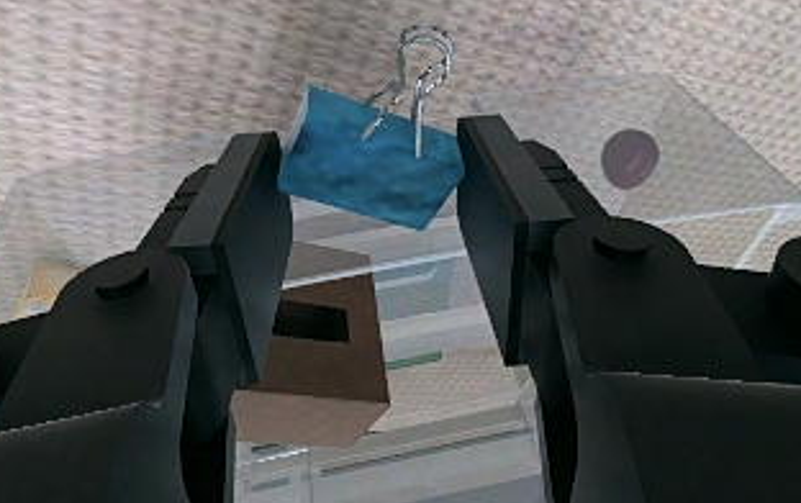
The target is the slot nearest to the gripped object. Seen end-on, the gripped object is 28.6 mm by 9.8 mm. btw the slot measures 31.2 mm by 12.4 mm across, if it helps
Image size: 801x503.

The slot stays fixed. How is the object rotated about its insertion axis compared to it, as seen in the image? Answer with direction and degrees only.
clockwise 4 degrees
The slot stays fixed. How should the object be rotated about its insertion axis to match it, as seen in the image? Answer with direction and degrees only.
counterclockwise 4 degrees
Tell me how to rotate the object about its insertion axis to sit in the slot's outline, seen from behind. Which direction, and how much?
Counterclockwise, 4 degrees
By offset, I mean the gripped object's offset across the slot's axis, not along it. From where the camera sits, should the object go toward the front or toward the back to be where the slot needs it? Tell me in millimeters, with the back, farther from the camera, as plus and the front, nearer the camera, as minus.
+20.4 mm
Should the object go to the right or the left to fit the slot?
It should go to the right.
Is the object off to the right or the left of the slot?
It's off to the left.
